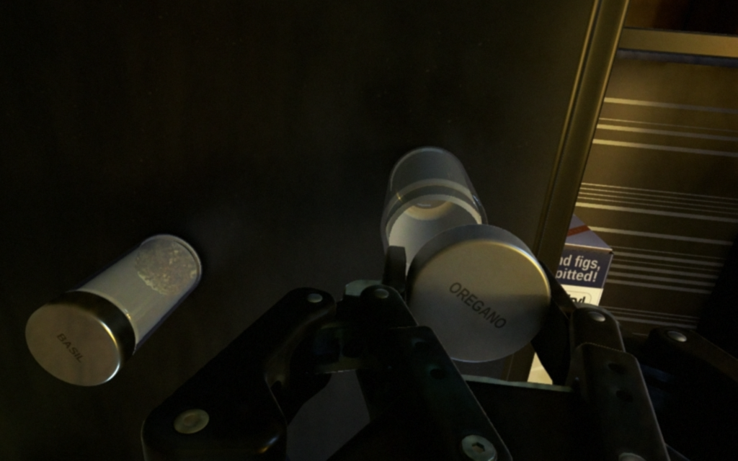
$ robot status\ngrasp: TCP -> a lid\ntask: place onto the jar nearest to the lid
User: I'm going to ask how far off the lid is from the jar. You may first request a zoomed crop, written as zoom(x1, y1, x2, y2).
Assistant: zoom(270, 160, 550, 440)
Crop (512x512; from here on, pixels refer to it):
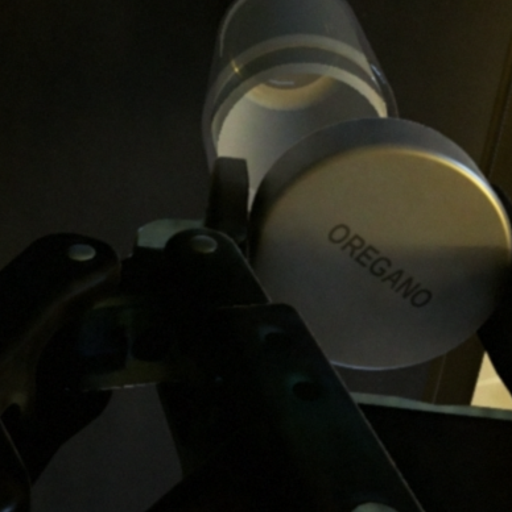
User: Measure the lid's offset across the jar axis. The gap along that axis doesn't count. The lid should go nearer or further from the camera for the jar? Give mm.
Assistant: Nearer, 8.8 mm.
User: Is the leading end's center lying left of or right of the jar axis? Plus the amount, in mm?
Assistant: 9.5 mm right
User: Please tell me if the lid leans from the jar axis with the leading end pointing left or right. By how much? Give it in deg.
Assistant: 1° left
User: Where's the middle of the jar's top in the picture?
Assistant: [299, 132]
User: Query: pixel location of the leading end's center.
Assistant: [368, 227]
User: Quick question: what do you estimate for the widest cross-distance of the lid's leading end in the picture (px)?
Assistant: 244
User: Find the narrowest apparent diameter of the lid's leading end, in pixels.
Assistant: 209
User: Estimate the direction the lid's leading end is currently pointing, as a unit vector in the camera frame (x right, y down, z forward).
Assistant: [0.06, -0.37, 0.93]
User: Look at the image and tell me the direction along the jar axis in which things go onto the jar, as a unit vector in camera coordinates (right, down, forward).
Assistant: [0.09, -0.36, 0.93]
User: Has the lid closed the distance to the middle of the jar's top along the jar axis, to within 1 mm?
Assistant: no
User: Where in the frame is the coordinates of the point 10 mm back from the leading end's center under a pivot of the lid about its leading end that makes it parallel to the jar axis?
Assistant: [375, 254]
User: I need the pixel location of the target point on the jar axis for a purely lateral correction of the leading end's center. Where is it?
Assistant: [308, 195]
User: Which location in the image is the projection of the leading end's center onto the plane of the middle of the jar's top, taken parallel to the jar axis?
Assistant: [349, 159]
